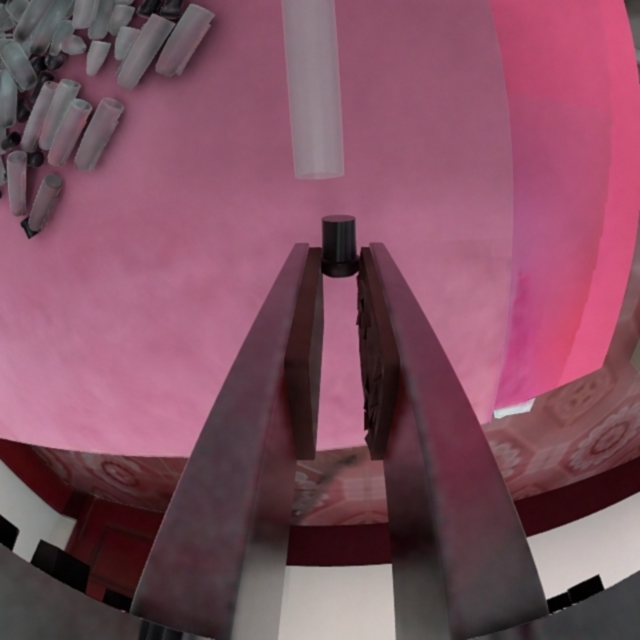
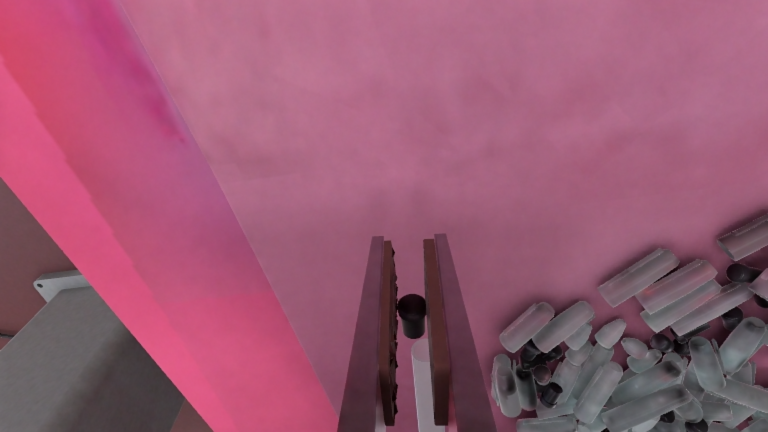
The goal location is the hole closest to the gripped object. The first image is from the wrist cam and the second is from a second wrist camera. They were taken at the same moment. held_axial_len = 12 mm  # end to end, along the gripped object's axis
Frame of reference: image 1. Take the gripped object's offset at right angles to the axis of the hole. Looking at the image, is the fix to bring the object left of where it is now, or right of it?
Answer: The fix is to bring it left.
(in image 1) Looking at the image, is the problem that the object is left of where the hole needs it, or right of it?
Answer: It's right of it.
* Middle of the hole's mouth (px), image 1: (319,175)
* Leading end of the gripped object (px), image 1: (338,218)
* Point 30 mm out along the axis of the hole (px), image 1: (327,306)
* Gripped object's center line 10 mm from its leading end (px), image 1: (339,263)
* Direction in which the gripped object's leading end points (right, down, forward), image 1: [-0.05, -0.87, -0.50]
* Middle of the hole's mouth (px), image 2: (426,350)
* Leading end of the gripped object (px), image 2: (413,329)
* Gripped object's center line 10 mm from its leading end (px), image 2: (412,307)
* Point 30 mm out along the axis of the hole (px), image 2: (421,275)
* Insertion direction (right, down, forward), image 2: [0.10, 0.85, 0.51]
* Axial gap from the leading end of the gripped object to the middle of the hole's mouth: 9 mm
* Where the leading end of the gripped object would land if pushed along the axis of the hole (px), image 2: (415,350)
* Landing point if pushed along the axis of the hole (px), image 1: (336,174)
